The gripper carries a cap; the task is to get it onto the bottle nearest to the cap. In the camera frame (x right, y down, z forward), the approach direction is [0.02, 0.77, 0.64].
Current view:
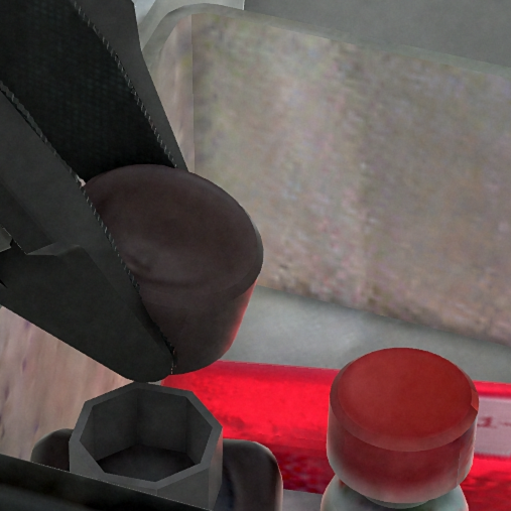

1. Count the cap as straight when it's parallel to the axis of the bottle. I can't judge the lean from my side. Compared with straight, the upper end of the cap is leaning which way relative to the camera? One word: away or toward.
toward
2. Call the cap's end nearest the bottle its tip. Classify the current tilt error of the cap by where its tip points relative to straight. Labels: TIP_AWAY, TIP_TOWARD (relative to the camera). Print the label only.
TIP_AWAY
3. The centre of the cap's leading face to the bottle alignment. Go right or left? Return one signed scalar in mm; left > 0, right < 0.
-0.3
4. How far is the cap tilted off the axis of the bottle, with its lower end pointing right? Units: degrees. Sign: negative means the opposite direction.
-14.1
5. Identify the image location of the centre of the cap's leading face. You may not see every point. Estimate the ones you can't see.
[143, 304]
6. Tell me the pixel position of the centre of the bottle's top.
[146, 434]
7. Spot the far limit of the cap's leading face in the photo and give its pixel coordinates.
[144, 236]
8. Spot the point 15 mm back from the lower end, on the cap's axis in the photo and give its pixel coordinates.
[169, 230]
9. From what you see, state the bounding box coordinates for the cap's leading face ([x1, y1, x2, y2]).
[47, 234, 237, 377]
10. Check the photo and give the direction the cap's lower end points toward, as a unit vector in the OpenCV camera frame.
[-0.23, 0.70, 0.68]
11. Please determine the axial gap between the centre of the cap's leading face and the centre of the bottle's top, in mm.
25.2 mm
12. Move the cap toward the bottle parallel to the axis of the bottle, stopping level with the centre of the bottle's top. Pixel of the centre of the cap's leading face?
[144, 432]
